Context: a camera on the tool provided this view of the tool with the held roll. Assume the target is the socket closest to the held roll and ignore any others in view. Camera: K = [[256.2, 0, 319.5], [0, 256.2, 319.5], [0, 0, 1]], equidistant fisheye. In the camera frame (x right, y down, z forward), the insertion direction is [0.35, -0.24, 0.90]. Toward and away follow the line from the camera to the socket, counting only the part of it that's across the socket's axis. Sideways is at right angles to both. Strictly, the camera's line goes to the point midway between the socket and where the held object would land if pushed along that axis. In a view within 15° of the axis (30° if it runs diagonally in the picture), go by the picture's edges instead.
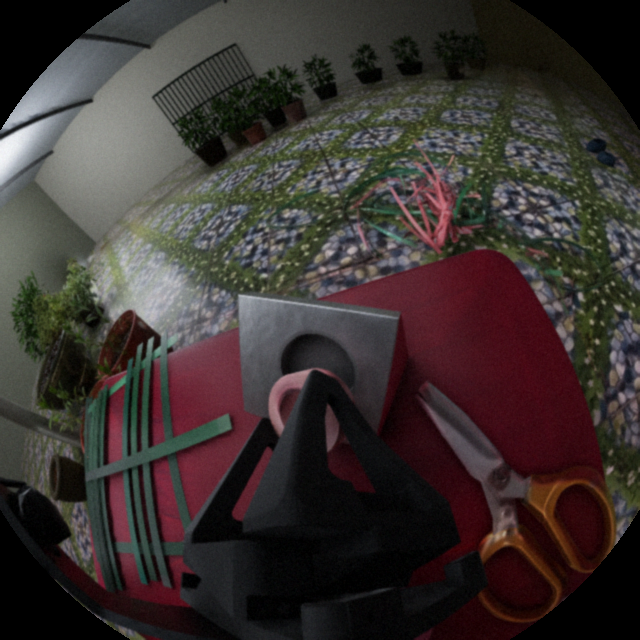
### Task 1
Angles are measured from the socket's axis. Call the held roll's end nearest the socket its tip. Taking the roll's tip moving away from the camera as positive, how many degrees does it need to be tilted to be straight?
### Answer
-4°
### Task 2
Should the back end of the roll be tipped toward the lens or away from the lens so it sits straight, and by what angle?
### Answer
Away from the lens, 4°
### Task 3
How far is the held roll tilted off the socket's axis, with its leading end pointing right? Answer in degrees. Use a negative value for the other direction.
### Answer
19
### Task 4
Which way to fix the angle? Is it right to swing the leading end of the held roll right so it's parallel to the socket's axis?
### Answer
No
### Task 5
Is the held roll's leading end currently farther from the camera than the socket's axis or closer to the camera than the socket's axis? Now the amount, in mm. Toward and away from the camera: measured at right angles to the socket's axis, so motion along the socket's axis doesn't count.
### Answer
Farther, 8.4 mm
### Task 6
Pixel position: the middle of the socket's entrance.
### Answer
[316, 371]
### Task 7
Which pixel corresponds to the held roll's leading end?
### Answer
[320, 407]
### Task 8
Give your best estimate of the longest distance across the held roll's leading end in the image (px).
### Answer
79 px
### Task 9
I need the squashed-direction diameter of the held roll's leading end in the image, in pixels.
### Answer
64 px
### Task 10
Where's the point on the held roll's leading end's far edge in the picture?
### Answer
[300, 430]
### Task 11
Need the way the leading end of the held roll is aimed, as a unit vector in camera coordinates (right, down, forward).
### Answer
[0.56, 0.01, 0.83]
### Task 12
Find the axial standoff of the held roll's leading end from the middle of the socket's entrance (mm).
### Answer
13.5 mm
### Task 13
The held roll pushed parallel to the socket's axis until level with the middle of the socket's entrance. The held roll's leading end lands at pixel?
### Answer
[328, 395]
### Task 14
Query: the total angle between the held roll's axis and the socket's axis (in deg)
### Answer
19°
